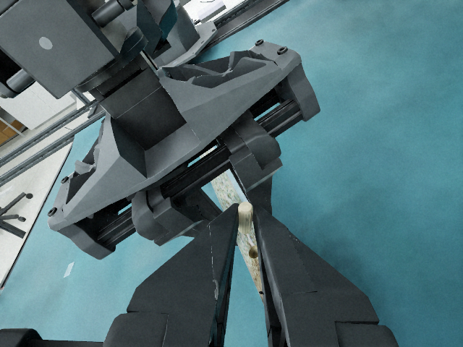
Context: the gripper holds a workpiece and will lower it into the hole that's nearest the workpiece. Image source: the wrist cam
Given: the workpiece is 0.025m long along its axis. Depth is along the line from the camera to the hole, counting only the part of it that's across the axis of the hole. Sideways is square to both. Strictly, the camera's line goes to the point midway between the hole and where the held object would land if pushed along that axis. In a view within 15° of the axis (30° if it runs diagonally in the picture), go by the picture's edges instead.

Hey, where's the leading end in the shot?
[244, 229]
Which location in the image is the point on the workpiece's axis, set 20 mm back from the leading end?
[245, 211]
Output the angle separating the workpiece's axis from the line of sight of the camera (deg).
29°
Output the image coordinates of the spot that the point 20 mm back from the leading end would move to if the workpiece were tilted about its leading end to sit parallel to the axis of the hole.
[228, 211]
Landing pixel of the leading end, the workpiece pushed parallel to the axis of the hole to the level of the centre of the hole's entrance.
[254, 240]
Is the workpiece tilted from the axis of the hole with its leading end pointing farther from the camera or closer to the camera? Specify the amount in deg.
Farther, 18°
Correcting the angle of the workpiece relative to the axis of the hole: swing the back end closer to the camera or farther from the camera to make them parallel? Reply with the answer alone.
Farther
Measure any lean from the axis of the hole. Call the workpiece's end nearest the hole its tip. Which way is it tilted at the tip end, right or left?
left
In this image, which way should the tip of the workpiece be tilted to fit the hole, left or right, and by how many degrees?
Right, 20 degrees
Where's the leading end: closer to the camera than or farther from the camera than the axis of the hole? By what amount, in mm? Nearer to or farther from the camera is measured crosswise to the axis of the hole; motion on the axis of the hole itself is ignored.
Farther, 6.1 mm
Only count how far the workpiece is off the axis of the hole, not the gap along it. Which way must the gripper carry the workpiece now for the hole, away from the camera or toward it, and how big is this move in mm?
Toward the camera, 6.1 mm.
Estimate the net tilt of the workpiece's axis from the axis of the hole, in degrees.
27°
